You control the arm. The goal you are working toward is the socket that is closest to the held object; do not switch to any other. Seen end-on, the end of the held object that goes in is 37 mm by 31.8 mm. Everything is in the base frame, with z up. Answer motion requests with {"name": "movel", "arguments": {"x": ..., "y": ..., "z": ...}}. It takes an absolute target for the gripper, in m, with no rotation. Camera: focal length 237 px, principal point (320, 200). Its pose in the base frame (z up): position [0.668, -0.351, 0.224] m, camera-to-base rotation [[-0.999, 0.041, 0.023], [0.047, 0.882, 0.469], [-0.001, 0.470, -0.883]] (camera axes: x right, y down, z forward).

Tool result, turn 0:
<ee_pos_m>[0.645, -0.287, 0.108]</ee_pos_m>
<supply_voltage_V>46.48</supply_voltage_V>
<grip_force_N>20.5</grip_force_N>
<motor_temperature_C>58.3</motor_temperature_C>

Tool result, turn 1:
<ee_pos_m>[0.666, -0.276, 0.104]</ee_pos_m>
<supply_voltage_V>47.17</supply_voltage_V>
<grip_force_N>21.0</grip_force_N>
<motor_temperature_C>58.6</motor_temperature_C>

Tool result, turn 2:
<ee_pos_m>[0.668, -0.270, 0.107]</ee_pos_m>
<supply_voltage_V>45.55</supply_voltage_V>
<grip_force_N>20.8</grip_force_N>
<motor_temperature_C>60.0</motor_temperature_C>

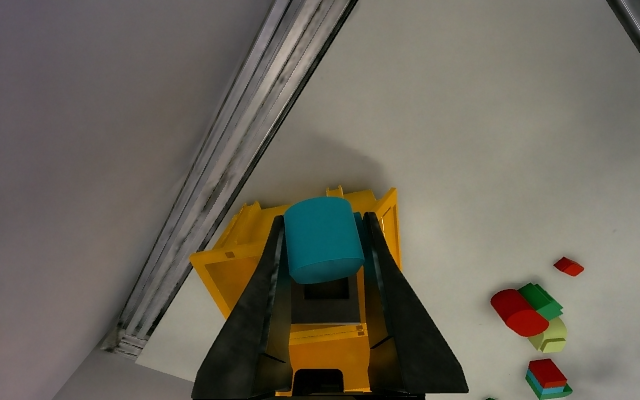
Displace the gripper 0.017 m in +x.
{"name": "movel", "arguments": {"x": 0.685, "y": -0.270, "z": 0.107}}

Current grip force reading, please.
20.8 N

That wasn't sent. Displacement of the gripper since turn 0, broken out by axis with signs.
[0.023, 0.017, -0.001]

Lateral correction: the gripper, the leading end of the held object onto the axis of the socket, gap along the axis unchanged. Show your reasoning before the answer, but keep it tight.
Now at [0.668, -0.270, 0.107]
Move by [0.000, -0.001, -0.002]
x: 0.668 + 0.000 = 0.668
y: -0.270 - 0.001 = -0.271
z: 0.107 - 0.002 = 0.105
Answer: {"name": "movel", "arguments": {"x": 0.668, "y": -0.271, "z": 0.105}}
